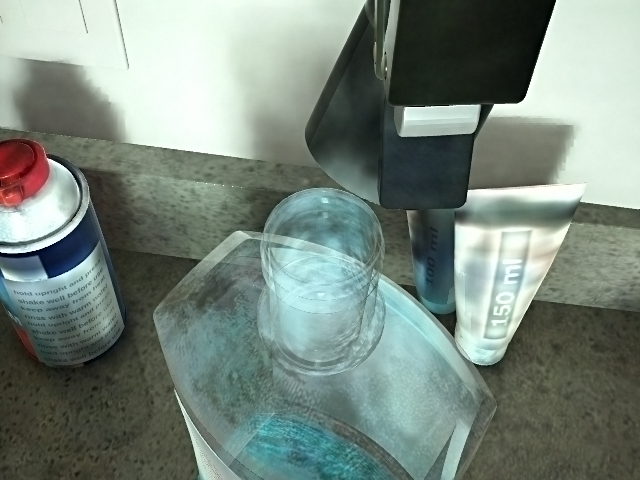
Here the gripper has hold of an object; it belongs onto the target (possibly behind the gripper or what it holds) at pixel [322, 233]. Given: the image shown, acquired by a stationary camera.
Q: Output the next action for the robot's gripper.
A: Tilt the object's top 20.1 degrees left and 16.4 degrees closer to the camera, pivoting on its lower end. Move the object 14.3 mm left and 8.6 mm closer to the camera. Then slide it straight on.

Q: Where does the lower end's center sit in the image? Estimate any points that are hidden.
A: (377, 159)

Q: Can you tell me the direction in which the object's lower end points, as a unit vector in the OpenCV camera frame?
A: [-0.36, 0.73, 0.58]

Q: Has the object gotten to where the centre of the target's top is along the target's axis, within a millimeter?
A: no

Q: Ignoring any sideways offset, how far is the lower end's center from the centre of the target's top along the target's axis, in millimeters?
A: 23.2 mm

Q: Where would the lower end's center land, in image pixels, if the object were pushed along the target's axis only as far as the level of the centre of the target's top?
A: (372, 212)

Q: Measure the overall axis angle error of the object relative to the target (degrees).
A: 25.7 degrees
